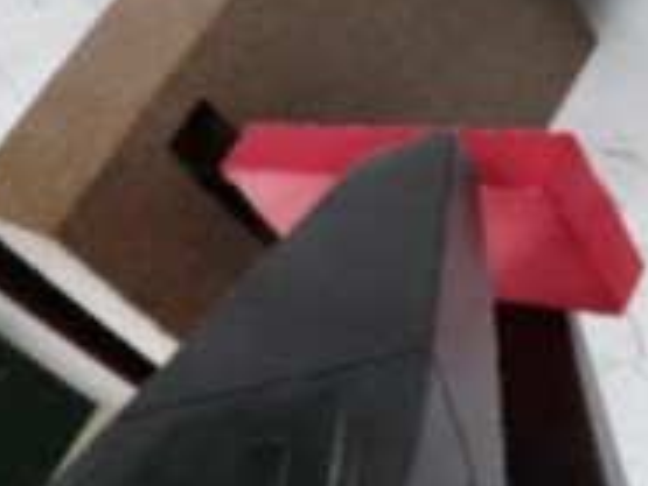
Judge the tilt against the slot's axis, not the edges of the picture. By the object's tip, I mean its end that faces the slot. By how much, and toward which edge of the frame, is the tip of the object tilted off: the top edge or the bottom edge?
5° toward the bottom edge

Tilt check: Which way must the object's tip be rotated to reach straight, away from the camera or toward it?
The tip must be rotated 4° away from the camera.

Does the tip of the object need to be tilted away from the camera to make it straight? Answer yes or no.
yes

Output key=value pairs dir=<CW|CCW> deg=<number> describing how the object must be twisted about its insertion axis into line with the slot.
dir=CCW deg=4

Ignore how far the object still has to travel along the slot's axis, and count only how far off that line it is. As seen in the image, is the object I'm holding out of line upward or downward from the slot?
downward

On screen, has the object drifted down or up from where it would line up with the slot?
Down

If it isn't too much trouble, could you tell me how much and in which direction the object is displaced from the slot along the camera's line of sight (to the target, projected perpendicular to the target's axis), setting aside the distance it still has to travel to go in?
1.4 mm toward the camera
